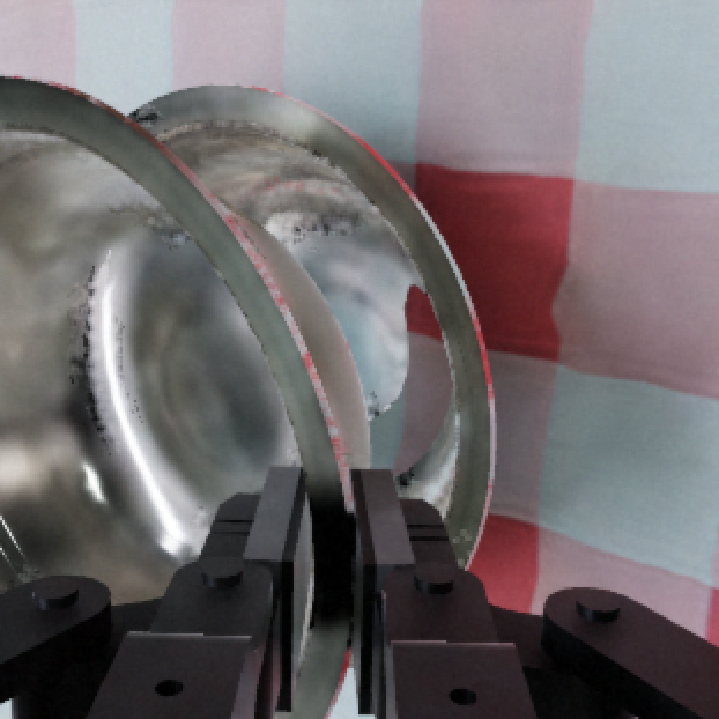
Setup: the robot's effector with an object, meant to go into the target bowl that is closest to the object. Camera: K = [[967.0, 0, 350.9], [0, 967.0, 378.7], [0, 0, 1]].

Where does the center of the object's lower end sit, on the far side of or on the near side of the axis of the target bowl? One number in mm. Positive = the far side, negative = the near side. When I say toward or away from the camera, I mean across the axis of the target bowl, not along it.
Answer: -5.9
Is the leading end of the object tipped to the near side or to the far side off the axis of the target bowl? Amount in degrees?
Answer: 2° to the near side
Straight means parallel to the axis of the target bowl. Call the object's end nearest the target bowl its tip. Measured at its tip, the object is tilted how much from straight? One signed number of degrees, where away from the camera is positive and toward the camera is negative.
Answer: -2°
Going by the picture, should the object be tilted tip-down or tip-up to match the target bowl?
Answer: tip-down
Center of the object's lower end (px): (224, 393)
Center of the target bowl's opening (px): (230, 392)
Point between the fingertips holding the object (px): (330, 540)
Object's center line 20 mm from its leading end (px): (154, 422)
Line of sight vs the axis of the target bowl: 46°
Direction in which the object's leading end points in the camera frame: [0.59, -0.28, 0.75]
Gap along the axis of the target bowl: 7.6 mm
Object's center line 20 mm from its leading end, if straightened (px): (154, 416)
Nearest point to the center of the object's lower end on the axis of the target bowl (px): (206, 400)
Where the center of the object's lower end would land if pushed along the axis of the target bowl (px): (247, 385)
